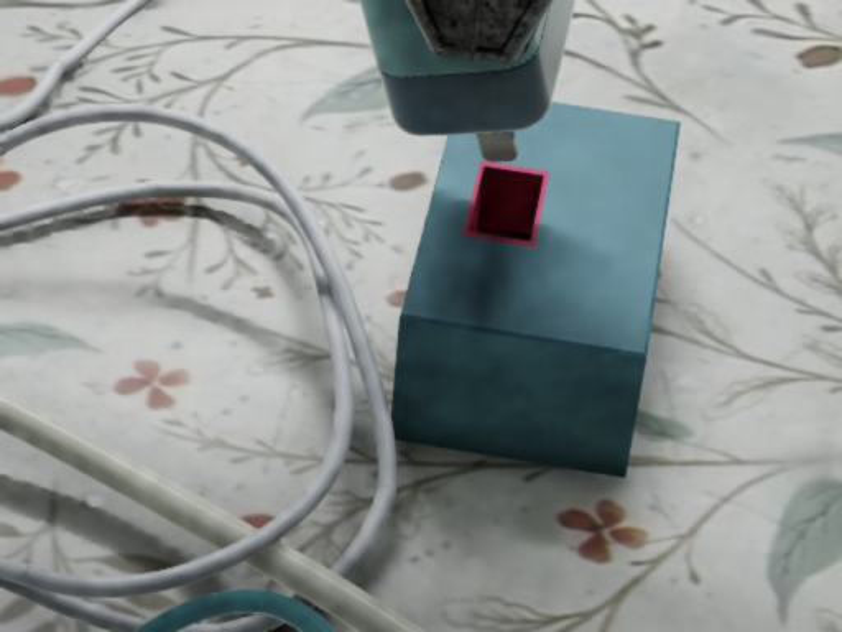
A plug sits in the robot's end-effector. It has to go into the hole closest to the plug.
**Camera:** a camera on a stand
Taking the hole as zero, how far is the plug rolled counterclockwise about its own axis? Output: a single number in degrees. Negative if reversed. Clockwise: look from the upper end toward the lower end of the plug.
-1

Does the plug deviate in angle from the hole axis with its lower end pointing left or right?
right

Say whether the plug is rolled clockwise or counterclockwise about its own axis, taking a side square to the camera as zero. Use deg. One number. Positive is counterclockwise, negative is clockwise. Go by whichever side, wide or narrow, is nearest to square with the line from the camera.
-18

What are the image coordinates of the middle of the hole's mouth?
(506, 202)

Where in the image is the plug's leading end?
(508, 136)

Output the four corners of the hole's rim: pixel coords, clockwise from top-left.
(483, 166), (544, 175), (530, 241), (468, 231)

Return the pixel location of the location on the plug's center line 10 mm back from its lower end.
(496, 91)

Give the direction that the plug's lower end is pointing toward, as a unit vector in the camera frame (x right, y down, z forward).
[0.22, 0.73, 0.65]

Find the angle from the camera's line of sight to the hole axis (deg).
51 degrees

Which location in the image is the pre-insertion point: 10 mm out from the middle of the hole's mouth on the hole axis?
(512, 158)

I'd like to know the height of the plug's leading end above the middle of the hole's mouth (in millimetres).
14.2 mm

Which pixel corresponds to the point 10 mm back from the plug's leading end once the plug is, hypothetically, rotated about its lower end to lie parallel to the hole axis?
(513, 90)

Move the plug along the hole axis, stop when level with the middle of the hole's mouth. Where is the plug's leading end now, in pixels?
(500, 201)
